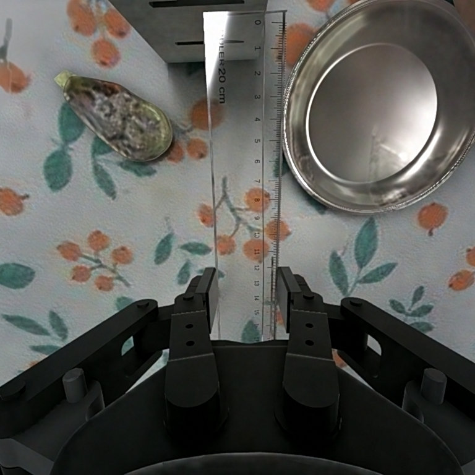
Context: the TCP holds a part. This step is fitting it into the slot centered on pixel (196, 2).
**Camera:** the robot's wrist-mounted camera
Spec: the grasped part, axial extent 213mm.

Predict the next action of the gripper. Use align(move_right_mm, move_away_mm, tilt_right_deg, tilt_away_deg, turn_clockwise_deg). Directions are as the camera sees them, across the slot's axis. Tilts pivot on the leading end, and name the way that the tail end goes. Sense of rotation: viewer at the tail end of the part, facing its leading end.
align(-20.7, -2.0, 0, 2, 0)
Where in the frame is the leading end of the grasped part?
(244, 10)
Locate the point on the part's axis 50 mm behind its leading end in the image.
(245, 131)
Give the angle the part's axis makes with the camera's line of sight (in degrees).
66°
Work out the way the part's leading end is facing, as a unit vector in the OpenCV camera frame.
[-0.02, -0.95, -0.30]
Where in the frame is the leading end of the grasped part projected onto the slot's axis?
(197, 9)
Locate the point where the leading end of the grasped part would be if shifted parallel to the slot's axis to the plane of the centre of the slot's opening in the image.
(244, 4)
